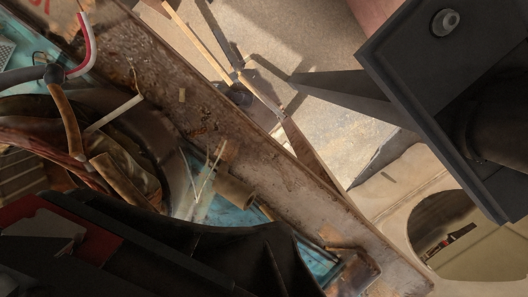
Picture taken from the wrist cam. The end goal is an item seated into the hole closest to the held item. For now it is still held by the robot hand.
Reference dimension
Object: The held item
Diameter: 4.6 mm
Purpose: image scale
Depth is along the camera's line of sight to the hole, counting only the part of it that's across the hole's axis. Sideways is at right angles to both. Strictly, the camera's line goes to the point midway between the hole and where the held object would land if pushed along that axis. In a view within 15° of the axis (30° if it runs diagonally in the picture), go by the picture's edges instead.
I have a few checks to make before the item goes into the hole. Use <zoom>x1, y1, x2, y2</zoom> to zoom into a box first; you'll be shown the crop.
<zoom>200, 150, 300, 250</zoom>
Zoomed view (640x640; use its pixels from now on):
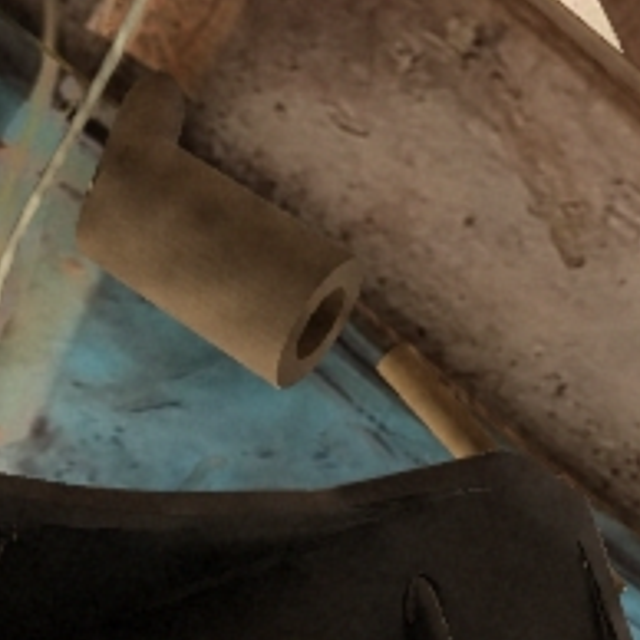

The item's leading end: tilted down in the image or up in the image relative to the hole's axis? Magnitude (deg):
up, 15°

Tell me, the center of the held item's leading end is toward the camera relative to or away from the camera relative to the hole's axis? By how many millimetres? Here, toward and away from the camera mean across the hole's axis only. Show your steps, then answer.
Leading end at x=391, y=356, hole at x=321, y=323
Gap along the axis ≈ 7.1 mm
Pushed straight in, it lands at x=343, y=325
Its miss has a component of 20.4 px away from the camera
Scale that way ≈ 2.47 px/mm
Offset = 20.4 / 2.47 = 8.3 mm
=> away, 8.3 mm

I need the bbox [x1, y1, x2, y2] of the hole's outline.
[296, 287, 345, 360]

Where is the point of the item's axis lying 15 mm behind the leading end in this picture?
x=478, y=452

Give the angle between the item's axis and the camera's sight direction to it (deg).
75°

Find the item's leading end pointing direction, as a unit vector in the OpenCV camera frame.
[-0.66, -0.61, 0.43]
